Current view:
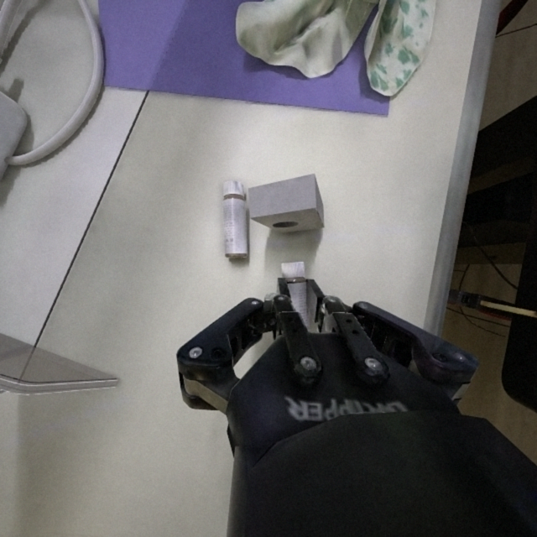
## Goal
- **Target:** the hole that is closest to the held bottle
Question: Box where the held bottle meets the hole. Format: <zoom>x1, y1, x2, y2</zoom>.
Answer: <zoom>240, 180, 370, 310</zoom>
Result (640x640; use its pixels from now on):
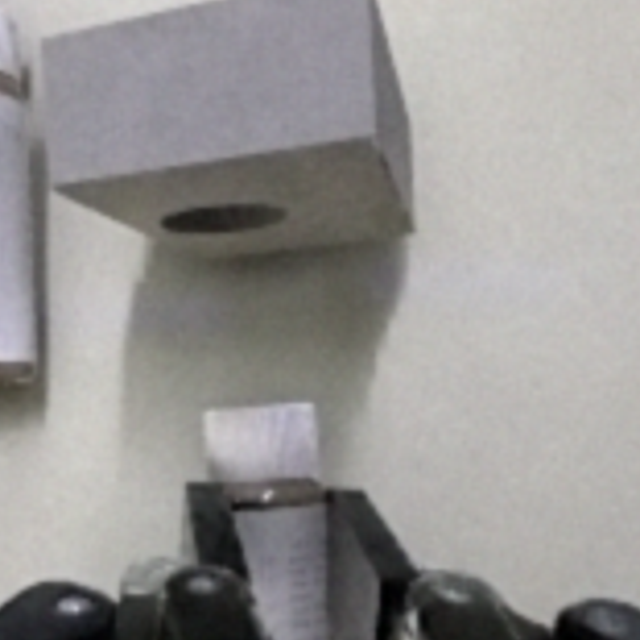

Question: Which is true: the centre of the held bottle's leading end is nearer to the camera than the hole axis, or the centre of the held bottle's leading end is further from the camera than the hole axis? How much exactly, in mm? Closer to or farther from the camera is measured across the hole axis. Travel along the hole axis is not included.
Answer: Hard to tell from this view: somewhere between 5.0 mm nearer and 10.0 mm further. A closer look or another angle would help.

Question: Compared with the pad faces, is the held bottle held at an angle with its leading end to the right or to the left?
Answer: Left

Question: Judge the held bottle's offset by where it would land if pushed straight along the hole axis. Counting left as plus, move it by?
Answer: 4.8 mm

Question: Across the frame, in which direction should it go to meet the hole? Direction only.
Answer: left

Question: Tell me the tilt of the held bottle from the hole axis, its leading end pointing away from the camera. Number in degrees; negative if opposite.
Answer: 1.4
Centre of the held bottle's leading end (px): [258, 407]
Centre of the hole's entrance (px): [223, 220]
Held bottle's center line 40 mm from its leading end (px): [273, 616]
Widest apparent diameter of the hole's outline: 129 px
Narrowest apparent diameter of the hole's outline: 27 px
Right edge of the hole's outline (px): [288, 215]
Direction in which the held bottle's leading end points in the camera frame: [-0.07, -1.00, 0.01]
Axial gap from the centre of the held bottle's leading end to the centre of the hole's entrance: 34.8 mm
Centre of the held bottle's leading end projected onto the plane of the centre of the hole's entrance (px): [249, 225]
